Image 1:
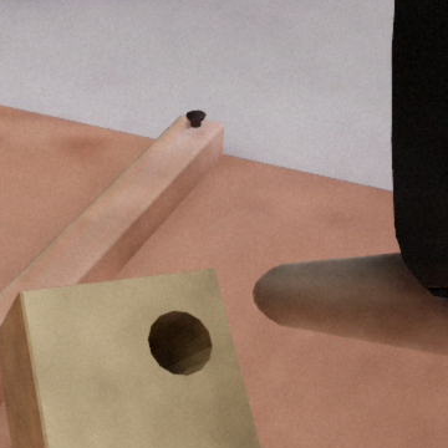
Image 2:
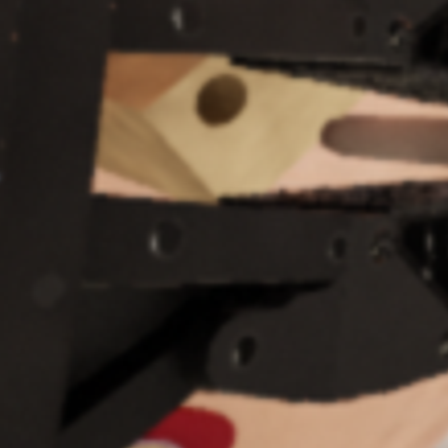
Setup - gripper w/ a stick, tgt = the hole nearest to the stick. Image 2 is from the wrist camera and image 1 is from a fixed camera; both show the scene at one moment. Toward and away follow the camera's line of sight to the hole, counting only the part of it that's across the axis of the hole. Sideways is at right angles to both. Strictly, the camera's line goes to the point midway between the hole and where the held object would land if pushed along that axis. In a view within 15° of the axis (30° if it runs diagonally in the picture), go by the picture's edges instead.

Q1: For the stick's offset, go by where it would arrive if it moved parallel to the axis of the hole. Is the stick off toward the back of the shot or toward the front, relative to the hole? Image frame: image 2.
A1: Toward the front
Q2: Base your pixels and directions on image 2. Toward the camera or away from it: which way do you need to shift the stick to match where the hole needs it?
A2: Away
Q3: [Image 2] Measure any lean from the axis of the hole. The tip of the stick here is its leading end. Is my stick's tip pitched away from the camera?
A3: No.
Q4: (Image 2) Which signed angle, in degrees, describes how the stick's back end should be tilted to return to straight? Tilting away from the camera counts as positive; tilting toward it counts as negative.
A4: -7°
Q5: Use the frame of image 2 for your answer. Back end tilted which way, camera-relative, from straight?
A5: Away from the camera.
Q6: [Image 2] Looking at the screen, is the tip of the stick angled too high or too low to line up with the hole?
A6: Too low
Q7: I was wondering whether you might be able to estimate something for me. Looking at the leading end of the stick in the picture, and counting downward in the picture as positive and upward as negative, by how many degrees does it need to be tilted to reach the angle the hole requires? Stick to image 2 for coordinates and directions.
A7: -15°
